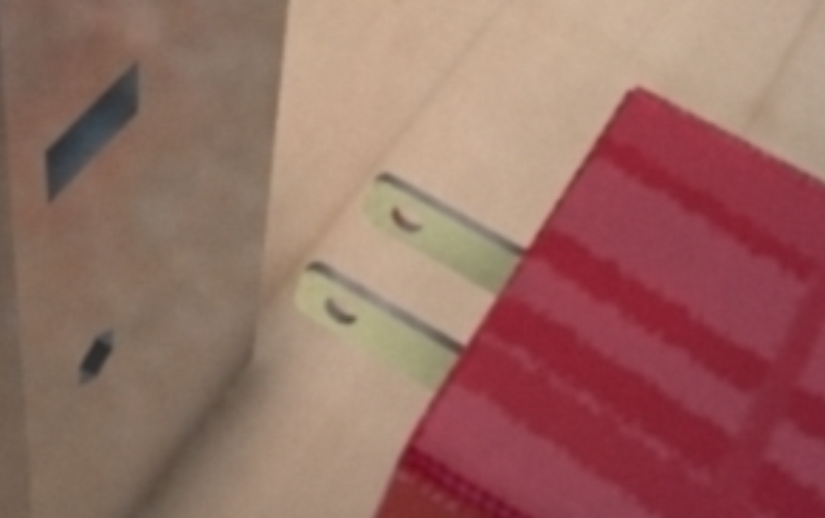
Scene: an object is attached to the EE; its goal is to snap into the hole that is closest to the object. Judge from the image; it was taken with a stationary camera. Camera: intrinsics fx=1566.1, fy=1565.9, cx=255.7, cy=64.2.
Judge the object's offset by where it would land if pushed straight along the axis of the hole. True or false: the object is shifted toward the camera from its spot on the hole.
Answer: False
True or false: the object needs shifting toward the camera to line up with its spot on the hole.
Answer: True
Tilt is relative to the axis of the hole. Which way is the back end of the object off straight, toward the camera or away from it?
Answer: Away from the camera, by 5°.
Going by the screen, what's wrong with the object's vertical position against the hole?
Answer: It's high
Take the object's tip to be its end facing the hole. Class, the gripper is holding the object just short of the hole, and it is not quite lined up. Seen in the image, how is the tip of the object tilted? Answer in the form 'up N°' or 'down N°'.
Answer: up 4°
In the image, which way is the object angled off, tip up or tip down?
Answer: Tip up
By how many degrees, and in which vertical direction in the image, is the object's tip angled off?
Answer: 4° up
